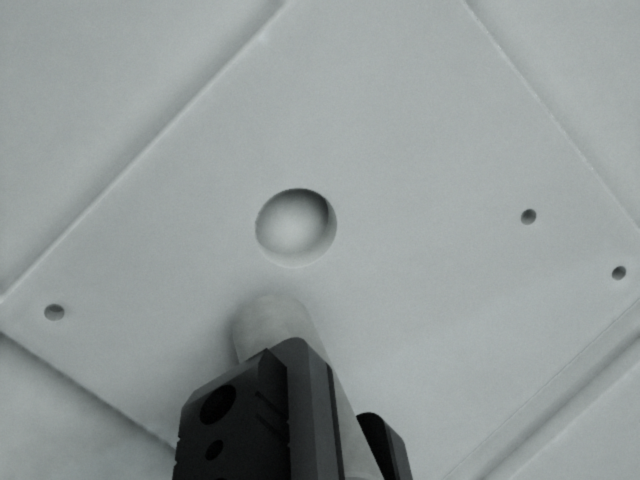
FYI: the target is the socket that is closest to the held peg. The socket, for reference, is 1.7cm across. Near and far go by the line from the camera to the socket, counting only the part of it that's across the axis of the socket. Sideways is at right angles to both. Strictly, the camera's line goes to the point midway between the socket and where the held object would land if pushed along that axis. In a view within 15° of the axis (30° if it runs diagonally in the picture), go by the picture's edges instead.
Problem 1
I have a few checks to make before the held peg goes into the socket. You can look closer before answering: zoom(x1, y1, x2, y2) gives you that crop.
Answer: zoom(70, 120, 430, 480)
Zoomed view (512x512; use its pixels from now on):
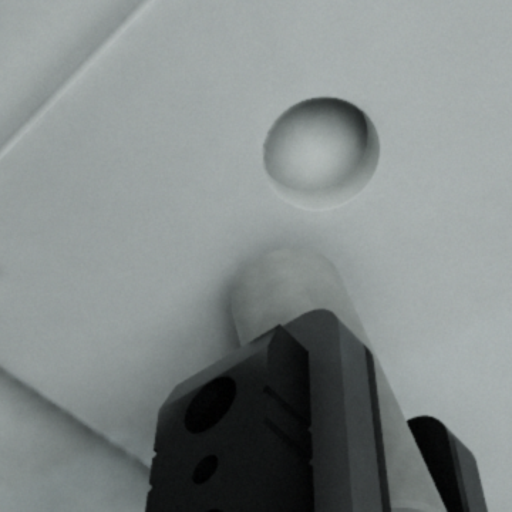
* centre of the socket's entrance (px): (321, 155)
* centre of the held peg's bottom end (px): (287, 295)
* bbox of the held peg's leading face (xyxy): [230, 246, 342, 342]
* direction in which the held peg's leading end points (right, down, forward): [-0.25, -0.43, 0.87]

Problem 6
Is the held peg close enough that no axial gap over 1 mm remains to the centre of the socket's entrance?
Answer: no
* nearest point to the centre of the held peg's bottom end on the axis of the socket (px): (334, 176)
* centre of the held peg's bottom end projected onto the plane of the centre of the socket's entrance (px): (277, 268)

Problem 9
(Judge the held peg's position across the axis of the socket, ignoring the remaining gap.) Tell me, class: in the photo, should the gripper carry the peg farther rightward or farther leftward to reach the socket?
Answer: It should carry it farther rightward.

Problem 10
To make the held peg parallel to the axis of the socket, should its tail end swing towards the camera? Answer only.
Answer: yes

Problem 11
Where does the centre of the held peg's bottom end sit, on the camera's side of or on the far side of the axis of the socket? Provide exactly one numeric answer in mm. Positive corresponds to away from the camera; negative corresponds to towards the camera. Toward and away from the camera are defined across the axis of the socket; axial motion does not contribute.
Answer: 14

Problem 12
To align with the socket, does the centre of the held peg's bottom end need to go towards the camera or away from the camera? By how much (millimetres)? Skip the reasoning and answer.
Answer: 14 mm towards
